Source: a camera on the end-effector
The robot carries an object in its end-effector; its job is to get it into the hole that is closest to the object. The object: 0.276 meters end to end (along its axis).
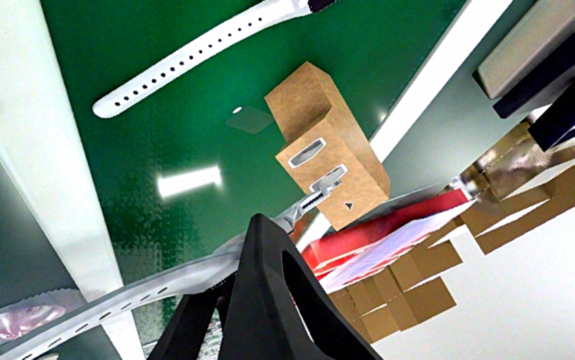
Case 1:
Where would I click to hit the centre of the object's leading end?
(328, 190)

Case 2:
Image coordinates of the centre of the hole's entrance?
(328, 179)

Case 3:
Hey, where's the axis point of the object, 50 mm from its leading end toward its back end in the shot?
(304, 204)

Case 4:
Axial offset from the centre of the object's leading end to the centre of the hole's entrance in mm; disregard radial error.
9.9 mm

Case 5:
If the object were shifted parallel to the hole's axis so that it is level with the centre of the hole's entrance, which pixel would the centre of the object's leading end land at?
(330, 184)

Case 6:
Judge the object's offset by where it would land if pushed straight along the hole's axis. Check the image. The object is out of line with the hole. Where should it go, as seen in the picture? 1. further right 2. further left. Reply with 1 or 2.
2

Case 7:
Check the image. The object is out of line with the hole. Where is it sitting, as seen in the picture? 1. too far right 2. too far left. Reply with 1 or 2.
1

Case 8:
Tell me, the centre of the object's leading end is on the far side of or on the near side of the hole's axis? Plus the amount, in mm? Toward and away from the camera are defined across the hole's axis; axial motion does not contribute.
far side, 2.2 mm

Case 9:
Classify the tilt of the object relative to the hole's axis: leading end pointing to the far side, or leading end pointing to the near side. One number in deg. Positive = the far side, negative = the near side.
11.9

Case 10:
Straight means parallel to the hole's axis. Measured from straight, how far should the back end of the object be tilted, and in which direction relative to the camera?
11.9°, away from the camera

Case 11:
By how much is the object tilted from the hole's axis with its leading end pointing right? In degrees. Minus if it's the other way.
9.7

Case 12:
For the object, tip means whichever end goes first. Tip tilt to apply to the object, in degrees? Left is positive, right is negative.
+9.7°
